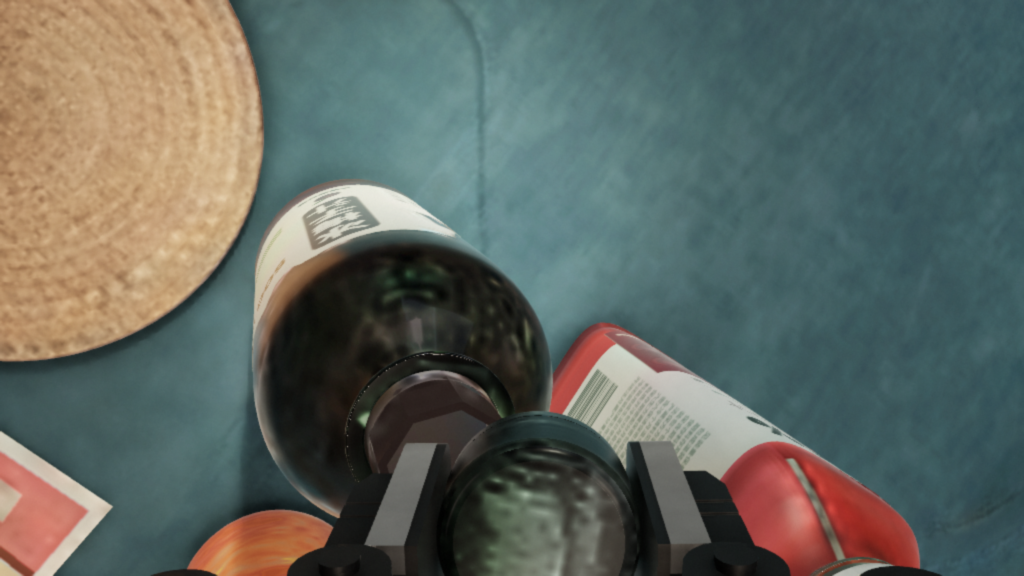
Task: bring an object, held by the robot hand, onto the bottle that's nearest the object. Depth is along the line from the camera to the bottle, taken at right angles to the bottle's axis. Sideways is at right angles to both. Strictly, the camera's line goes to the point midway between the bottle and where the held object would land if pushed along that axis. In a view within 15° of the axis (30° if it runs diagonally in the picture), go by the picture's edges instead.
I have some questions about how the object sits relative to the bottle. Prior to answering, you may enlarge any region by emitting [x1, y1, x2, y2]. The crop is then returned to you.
[250, 96, 730, 576]
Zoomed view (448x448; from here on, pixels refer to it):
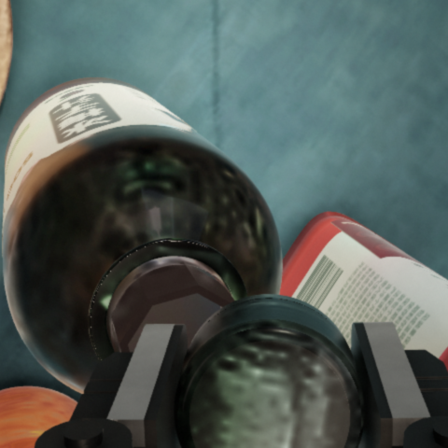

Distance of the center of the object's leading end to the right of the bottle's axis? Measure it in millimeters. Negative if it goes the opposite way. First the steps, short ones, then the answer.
Leading end at [268, 377], bottle at [186, 349]
Gap along the axis ≈ 11.2 mm
Pushed straight on, it lands at [252, 352]
Its miss has a component of 55.1 px to the right
Scale that way ≈ 5.59 px/mm
Offset = 55.1 / 5.59 = 9.9 mm
Answer: 9.9

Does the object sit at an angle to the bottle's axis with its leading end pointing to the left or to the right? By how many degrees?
right, 11 degrees

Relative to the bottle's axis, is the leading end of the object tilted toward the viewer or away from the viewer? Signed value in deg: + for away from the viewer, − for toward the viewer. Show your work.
Leading end at [268, 377]
10 mm back along its center line: [269, 397]
If it were straight, that would be at [286, 402]
The difference has a component of 11.4 px toward the viewer
At about 5.6 px/mm, that's 11.4 / 5.6 = 2.0 mm
Its rear end leans asin(2.0 / 10) = 12° that way, so its leading end points away from the viewer
Answer: 12

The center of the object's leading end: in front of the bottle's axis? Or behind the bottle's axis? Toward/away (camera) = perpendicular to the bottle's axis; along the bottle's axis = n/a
behind
